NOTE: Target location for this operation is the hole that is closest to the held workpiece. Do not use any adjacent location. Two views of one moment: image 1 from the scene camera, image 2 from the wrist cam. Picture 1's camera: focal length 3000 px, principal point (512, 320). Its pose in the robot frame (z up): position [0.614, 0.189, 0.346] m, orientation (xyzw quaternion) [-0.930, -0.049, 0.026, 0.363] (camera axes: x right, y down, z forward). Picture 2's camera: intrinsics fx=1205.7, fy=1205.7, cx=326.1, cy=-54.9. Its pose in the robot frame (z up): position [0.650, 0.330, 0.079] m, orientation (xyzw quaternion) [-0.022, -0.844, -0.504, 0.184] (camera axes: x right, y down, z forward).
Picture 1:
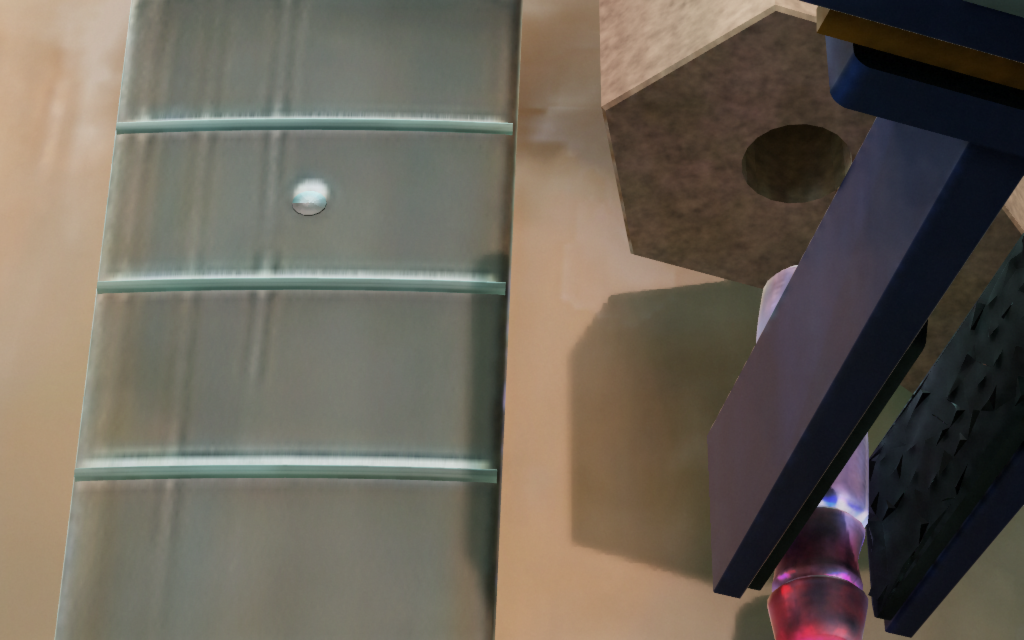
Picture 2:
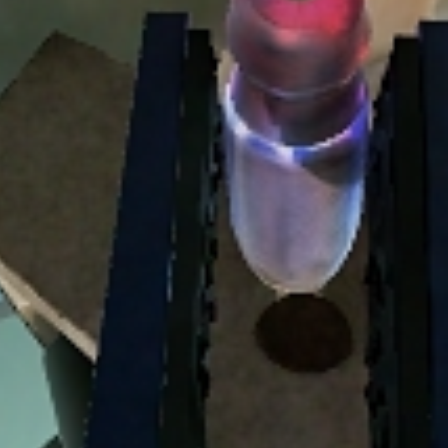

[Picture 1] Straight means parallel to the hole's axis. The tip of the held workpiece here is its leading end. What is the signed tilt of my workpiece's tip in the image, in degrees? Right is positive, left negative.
2.4°

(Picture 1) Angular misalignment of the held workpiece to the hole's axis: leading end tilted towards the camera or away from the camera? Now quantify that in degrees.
7.7° towards

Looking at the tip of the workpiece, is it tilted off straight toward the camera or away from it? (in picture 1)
Toward

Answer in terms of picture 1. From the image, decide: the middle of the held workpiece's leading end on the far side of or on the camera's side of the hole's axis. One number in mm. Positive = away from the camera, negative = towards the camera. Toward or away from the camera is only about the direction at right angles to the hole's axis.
5

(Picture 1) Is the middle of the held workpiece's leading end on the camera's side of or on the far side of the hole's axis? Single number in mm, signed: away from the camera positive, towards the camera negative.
5
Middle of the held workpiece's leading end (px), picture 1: (807, 284)
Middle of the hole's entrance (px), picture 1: (796, 164)
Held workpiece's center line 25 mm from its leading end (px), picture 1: (812, 438)
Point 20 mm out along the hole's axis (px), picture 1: (805, 267)
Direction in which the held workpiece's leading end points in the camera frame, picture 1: [0.03, -0.82, 0.57]
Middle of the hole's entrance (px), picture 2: (308, 313)
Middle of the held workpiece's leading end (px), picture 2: (295, 246)
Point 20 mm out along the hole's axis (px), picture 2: (314, 280)
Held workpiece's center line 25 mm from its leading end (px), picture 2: (296, 154)
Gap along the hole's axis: 19 mm
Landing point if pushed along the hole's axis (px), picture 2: (291, 279)
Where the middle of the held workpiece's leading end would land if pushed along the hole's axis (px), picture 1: (799, 189)

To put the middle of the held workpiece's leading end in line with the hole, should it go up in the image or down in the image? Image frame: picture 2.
Down

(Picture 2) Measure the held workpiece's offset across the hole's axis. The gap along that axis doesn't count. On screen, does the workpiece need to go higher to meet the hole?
No
